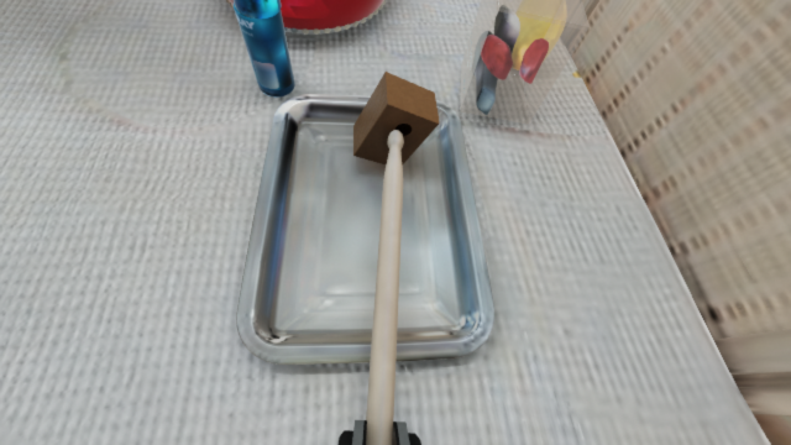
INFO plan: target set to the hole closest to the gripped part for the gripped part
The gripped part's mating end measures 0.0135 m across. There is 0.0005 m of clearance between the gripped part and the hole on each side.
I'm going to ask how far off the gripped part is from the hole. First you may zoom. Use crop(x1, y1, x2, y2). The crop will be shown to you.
crop(340, 90, 470, 220)
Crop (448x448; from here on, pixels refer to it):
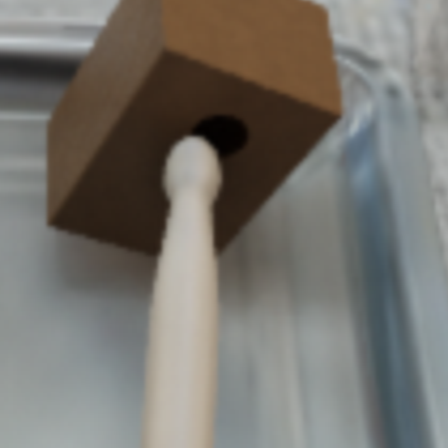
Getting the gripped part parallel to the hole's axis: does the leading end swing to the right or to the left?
Left
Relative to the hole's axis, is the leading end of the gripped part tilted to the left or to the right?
Right
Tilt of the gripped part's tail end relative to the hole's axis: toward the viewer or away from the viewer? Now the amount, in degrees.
Away, 1 deg
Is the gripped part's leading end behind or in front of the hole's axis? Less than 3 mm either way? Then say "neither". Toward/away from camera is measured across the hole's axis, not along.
neither
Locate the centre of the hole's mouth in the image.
(219,136)
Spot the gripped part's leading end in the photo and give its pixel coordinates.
(194,142)
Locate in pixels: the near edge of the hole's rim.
(217,115)
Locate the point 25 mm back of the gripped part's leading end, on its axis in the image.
(189,224)
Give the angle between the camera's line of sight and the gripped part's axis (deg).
48 deg
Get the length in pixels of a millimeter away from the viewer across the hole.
2.9
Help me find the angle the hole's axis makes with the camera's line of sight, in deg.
47 deg
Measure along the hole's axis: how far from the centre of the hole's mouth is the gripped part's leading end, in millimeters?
1.7 mm
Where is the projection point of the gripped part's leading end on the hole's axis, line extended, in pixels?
(219,141)
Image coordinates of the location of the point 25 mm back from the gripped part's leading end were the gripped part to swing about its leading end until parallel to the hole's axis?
(200,223)
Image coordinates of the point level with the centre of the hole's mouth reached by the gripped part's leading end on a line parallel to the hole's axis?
(194,137)
